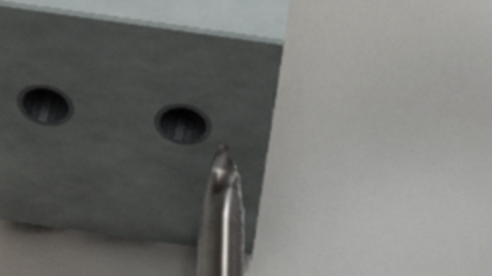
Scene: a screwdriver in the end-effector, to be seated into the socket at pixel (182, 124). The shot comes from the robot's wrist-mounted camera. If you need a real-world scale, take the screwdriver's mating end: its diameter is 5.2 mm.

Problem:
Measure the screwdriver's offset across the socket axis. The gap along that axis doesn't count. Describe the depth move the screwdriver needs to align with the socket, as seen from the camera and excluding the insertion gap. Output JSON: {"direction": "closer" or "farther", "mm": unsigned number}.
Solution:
{"direction": "farther", "mm": 8.5}

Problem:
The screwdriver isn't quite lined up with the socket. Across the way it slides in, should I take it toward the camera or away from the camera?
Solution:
away

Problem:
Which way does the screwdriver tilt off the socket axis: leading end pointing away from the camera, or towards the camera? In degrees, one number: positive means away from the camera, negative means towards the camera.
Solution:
5

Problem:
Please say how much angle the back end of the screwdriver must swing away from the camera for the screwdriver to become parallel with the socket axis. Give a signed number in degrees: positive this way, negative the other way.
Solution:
5

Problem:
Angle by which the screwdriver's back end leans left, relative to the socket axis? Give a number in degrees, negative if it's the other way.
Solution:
-5

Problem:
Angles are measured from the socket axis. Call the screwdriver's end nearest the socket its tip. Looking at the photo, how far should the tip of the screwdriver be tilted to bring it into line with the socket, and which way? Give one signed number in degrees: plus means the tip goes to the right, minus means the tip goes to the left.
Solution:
5°

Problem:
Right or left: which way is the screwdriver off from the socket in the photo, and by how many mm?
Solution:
Right, 5.5 mm

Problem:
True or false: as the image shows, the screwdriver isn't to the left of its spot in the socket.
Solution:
True
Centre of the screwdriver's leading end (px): (223, 148)
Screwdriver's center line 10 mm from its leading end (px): (222, 205)
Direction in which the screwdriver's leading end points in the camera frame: [0.01, -0.69, 0.73]
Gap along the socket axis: 0.0112 m
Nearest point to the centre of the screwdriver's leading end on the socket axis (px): (171, 186)
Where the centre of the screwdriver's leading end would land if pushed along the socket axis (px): (233, 85)
